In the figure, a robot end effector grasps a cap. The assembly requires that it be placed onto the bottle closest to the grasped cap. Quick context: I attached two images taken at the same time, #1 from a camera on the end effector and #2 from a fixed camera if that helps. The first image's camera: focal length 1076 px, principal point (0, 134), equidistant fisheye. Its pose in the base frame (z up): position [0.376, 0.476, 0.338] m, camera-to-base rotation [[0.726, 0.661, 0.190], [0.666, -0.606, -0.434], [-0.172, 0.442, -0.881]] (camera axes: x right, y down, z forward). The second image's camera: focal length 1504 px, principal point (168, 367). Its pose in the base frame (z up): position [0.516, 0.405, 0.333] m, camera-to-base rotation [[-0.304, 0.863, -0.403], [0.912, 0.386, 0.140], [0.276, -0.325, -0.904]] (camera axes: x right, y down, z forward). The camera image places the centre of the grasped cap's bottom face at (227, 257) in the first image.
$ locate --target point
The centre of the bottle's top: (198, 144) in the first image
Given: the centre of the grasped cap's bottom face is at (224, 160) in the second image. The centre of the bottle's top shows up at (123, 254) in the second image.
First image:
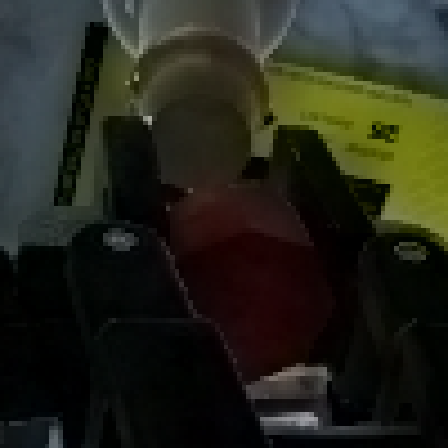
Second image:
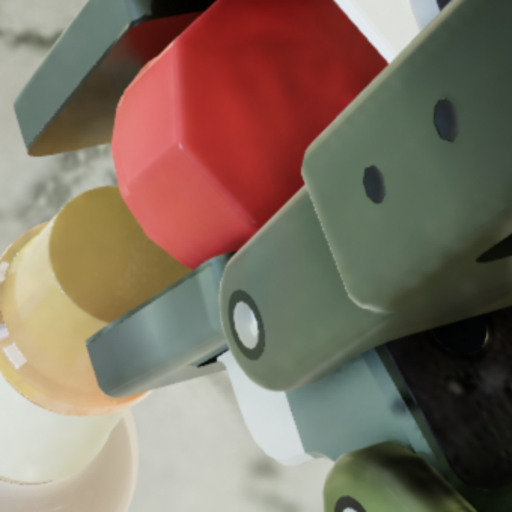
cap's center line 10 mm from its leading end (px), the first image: (239, 294)
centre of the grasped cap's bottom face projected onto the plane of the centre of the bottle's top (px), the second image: (135, 289)
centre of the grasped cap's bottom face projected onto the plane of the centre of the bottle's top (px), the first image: (224, 149)
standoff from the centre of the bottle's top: 33.5 mm
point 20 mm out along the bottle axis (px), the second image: (171, 180)
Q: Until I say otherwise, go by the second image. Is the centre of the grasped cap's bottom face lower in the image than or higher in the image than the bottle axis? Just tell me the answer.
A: lower
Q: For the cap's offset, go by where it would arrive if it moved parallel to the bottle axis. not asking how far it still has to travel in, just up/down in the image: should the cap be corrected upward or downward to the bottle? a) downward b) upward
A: b
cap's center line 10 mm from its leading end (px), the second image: (271, 124)
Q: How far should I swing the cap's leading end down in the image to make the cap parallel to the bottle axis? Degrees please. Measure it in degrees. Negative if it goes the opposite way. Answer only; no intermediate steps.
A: 6.6
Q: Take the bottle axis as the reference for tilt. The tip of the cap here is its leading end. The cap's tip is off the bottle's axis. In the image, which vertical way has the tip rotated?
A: Up
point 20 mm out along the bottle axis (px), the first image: (197, 204)
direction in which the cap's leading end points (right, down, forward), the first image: [0.01, -0.38, 0.92]
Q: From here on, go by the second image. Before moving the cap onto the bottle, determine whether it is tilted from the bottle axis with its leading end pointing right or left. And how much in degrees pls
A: left, 7.4 degrees
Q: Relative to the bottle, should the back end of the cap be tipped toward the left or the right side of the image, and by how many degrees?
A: Toward the left side, 7.4 degrees
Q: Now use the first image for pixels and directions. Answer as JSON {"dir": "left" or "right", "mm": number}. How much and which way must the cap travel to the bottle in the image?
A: {"dir": "left", "mm": 4.4}
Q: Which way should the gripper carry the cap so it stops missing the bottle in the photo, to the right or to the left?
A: It should carry it to the left.
